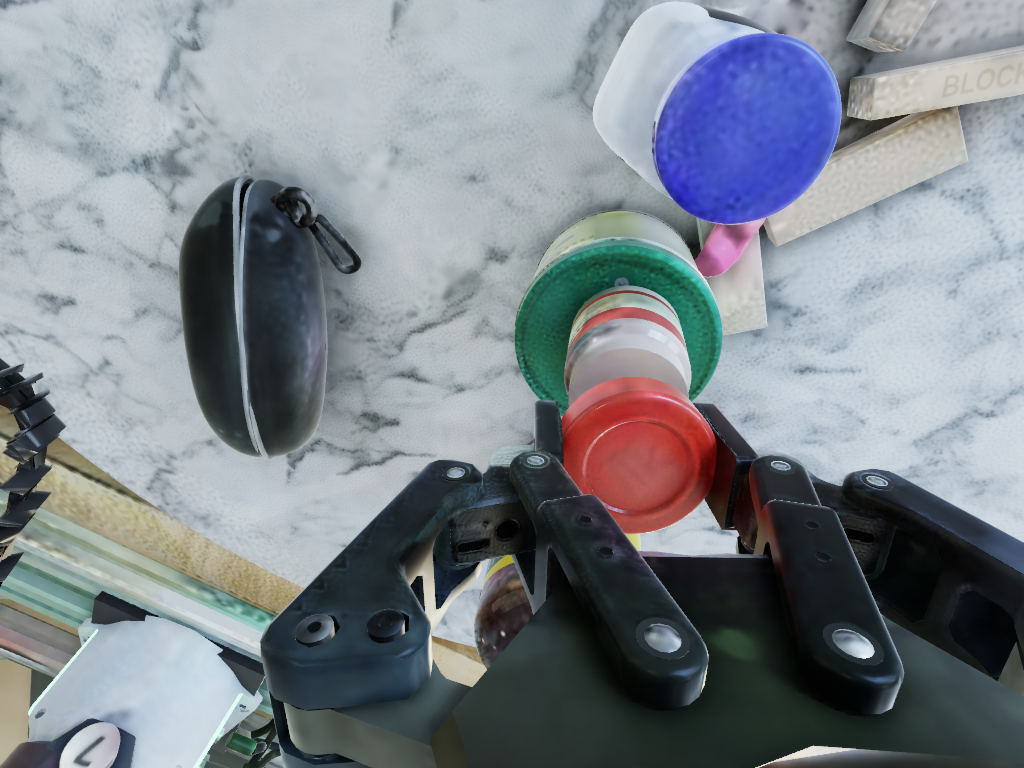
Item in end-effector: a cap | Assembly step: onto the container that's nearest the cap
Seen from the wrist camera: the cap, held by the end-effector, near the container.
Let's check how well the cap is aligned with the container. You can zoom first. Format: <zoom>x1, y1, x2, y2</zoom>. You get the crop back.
<zoom>530, 300, 770, 540</zoom>
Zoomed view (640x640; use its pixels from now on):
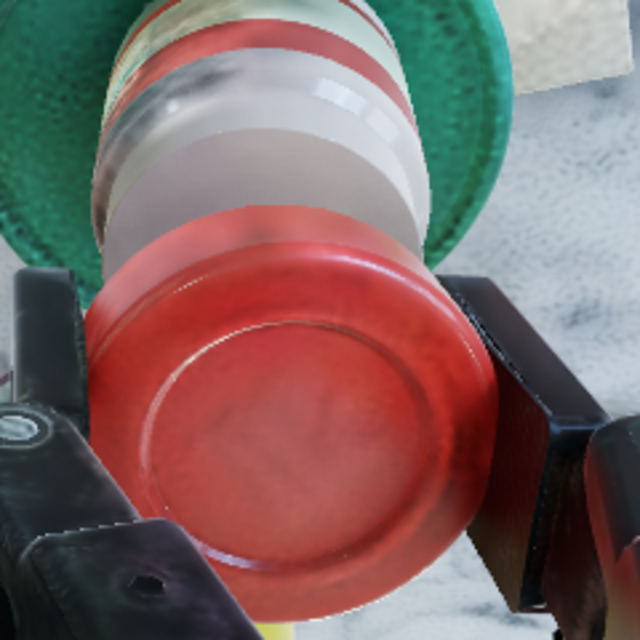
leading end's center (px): (263, 388)
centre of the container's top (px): (259, 268)
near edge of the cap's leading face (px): (251, 204)
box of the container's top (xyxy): [100, 127, 422, 394]
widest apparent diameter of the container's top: 322 px
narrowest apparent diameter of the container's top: 265 px
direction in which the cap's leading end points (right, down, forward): [0.03, -0.35, 0.93]
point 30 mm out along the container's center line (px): (265, 414)
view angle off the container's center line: 32 degrees
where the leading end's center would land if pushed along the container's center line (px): (258, 266)

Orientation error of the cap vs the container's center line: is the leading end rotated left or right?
left

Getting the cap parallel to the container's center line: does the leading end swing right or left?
right

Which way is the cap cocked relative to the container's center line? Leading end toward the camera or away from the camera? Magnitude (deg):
away, 9 degrees

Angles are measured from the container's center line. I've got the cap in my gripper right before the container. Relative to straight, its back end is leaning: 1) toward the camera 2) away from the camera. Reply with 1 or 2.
1
